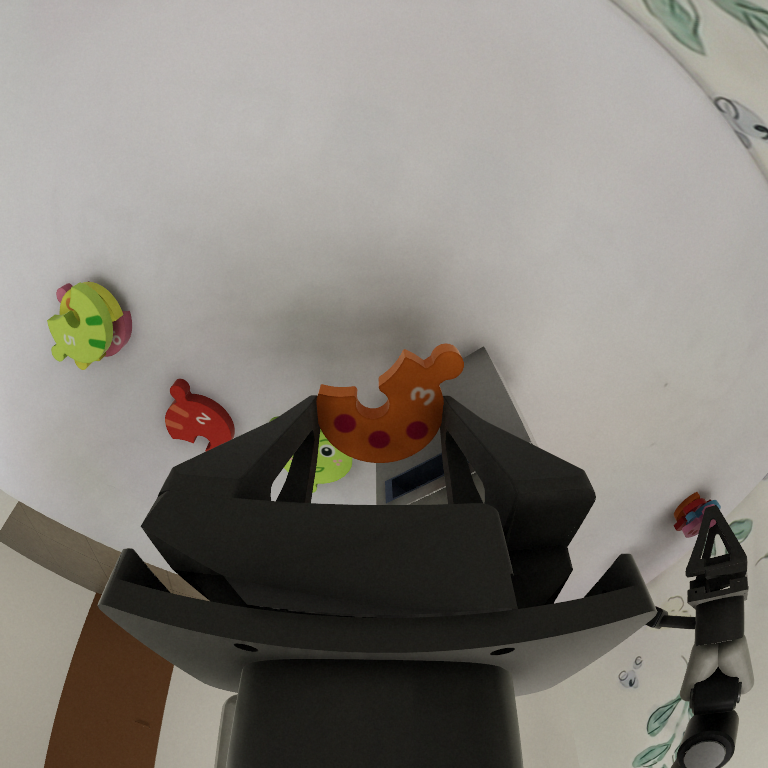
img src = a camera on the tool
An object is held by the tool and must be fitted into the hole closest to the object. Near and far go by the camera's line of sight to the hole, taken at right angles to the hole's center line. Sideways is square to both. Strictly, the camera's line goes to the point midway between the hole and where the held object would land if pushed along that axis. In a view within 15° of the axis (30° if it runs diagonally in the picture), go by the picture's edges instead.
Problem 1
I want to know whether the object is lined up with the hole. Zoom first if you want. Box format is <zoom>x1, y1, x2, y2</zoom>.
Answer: <zoom>290, 340, 550, 600</zoom>
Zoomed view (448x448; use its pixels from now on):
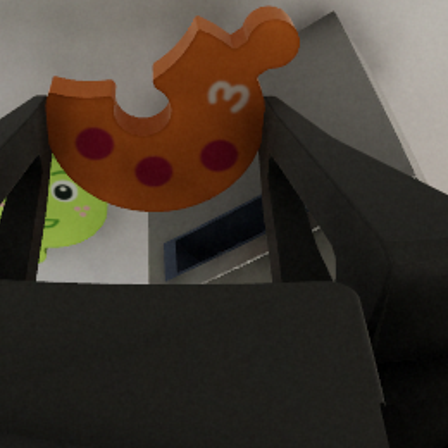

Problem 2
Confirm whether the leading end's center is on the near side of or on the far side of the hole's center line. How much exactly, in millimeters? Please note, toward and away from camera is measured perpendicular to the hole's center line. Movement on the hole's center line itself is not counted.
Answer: near side, 0.1 mm

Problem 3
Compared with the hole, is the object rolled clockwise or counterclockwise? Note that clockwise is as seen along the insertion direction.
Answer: counterclockwise

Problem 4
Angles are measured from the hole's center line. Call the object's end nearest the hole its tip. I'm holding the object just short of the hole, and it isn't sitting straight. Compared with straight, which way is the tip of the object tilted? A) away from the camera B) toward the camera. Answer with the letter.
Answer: B

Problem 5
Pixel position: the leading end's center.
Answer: x=214, y=186

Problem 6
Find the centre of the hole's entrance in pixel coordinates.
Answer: x=248, y=221

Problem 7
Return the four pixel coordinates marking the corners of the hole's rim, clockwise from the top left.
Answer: x=175, y=240, x=320, y=165, x=330, y=197, x=177, y=273

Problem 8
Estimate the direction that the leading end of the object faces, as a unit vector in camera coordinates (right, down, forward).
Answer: [0.58, 0.72, 0.38]

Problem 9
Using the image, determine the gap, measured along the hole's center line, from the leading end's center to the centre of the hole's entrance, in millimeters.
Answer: 16.1 mm
